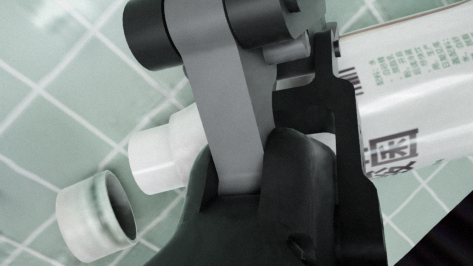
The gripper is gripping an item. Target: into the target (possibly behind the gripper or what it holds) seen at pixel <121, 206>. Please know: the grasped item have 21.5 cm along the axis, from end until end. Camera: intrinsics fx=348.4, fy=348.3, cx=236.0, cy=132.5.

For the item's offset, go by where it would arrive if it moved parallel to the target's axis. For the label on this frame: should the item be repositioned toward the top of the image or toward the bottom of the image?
Bottom
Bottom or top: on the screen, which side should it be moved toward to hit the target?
bottom
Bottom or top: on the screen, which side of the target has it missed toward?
top
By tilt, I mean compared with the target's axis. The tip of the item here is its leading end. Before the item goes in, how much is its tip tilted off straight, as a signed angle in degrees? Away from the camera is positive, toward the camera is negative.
+16°
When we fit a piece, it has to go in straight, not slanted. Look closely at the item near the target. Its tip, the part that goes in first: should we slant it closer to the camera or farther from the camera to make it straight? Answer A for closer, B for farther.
A
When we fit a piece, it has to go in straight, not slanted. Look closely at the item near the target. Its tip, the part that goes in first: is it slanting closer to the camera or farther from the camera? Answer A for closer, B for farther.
B
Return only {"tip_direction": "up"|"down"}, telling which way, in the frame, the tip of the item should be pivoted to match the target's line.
{"tip_direction": "down"}
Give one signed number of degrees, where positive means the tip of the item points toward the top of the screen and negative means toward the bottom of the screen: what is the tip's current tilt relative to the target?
7
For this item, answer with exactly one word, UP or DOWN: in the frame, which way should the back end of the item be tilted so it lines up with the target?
UP
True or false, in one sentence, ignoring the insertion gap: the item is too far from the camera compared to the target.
False, it is not too far from the camera.
